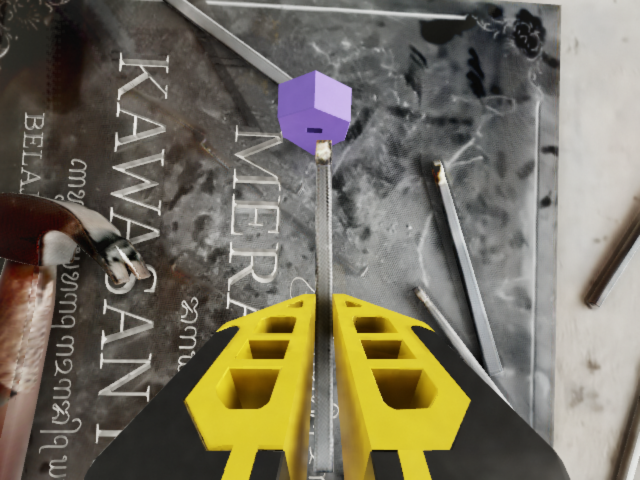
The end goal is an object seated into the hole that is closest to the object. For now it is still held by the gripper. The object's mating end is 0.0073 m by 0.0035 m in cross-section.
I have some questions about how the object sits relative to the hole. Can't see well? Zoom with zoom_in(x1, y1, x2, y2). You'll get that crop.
zoom_in(200, 0, 430, 230)
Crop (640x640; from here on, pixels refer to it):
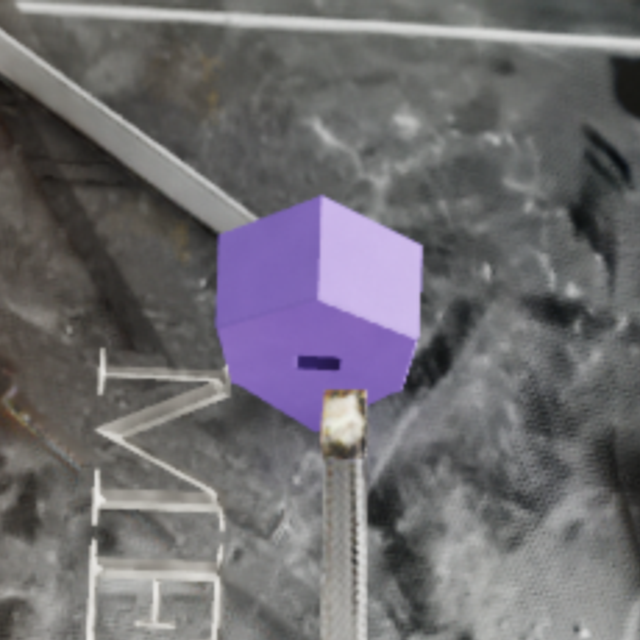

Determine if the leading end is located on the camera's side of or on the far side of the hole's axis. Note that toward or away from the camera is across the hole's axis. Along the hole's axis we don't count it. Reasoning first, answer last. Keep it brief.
Leading end at [344, 390], hole at [317, 363]
Gap along the axis ≈ 15.6 mm
Pushed straight in, it lands at [348, 289]
Its miss has a component of 73.8 px towards the camera
Scale that way ≈ 3.18 px/mm
Offset = 73.8 / 3.18 = 23.2 mm
Final answer: Camera's side

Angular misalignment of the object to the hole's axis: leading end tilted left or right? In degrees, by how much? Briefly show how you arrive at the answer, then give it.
Leading end at [344, 390]
30 mm back along its center line: [344, 583]
If it were straight, that would be at [338, 584]
The difference has a component of 6.0 px right
At about 6.52 px/mm, that's 6.0 / 6.52 = 0.9 mm
Its tail end leans asin(0.9 / 30) = 2° that way, so its leading end points left
Final answer: 2° left

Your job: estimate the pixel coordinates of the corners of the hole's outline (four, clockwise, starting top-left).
[293, 355], [341, 357], [340, 370], [294, 368]

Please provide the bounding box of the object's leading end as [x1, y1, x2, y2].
[323, 387, 366, 392]

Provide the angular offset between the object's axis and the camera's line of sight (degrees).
64

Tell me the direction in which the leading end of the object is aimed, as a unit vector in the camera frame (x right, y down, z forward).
[0.00, -1.00, 0.04]

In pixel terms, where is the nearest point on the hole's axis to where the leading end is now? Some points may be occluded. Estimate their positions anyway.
[314, 444]
